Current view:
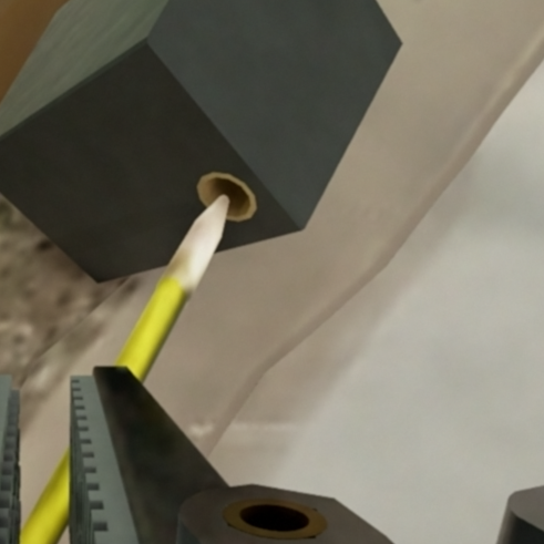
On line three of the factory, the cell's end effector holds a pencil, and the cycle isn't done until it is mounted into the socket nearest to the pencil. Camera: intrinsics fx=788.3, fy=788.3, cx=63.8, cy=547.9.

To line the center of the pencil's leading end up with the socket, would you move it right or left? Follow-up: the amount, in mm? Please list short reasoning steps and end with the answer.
Leading end at [224, 199], socket at [226, 197]
Gap along the axis ≈ 0.8 mm
Pushed straight in, it lands at [225, 196]
Its miss has a component of 1.0 px left
Scale that way ≈ 5.64 px/mm
Offset = 1.0 / 5.64 = 0.2 mm
Answer: right, 0.2 mm

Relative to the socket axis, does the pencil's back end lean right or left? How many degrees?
0°

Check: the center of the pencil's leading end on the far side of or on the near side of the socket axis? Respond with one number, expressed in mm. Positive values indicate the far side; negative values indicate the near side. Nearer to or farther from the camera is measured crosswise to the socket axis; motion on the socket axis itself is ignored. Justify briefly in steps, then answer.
Leading end at [224, 199], socket at [226, 197]
Gap along the axis ≈ 0.8 mm
Pushed straight in, it lands at [225, 196]
Its miss has a component of 0.7 px to the near side
Scale that way ≈ 3.53 px/mm
Offset = 0.7 / 3.53 = 0.2 mm
Answer: -0.2

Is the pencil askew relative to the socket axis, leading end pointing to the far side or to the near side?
far side

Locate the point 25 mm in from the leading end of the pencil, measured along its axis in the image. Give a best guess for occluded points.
[169, 298]

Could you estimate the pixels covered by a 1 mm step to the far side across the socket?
3.5

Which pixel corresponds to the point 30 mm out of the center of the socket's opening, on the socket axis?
[149, 338]

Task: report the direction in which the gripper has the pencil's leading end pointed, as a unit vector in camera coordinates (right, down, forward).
[0.43, -0.82, 0.38]
